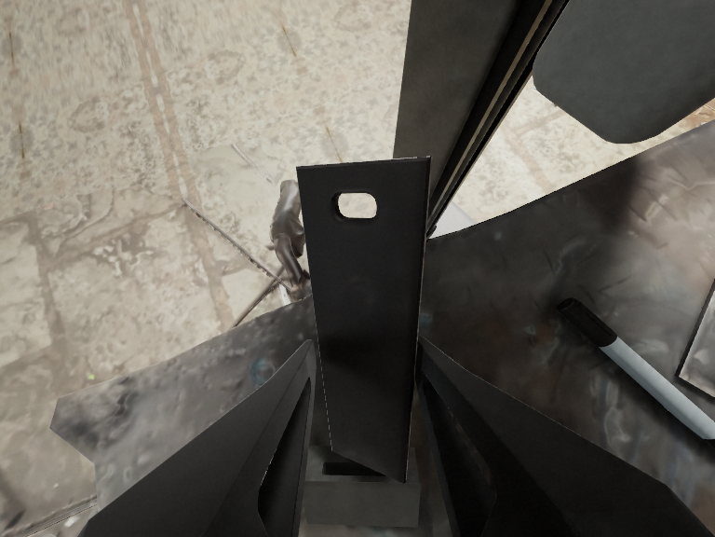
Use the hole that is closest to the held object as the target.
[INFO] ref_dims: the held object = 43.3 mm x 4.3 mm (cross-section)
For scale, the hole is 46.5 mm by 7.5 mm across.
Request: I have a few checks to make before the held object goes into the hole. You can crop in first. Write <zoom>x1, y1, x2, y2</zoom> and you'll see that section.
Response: <zoom>180, 127, 590, 537</zoom>
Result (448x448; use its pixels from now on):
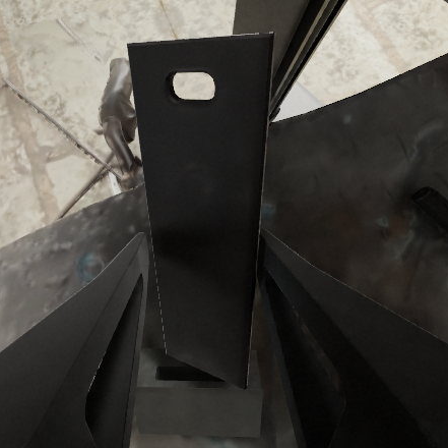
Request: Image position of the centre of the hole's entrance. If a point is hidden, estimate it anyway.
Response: (195, 373)
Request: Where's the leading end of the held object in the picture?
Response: (204, 367)
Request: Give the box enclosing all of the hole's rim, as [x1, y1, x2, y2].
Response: [154, 366, 237, 381]
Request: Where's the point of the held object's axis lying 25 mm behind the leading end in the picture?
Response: (204, 337)
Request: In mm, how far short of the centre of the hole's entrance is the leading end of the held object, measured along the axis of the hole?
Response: 23 mm
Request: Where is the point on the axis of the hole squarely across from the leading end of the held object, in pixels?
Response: (194, 345)
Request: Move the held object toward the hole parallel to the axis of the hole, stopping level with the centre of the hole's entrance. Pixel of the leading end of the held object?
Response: (206, 396)
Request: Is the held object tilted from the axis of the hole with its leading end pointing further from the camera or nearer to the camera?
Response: Further
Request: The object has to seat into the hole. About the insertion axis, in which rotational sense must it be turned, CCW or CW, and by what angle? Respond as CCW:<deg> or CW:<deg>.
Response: CCW:21
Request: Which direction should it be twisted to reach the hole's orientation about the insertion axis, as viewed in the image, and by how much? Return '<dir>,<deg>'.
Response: counterclockwise,21
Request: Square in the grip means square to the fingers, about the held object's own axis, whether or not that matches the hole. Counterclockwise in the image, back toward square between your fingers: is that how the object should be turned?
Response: Yes
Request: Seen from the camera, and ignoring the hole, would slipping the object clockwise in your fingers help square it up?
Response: No
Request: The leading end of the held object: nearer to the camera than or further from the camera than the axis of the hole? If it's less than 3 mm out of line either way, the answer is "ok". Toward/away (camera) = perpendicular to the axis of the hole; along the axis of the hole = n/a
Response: Nearer
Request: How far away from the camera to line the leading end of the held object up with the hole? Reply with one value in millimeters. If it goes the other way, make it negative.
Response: 12
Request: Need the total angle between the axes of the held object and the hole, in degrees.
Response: 6
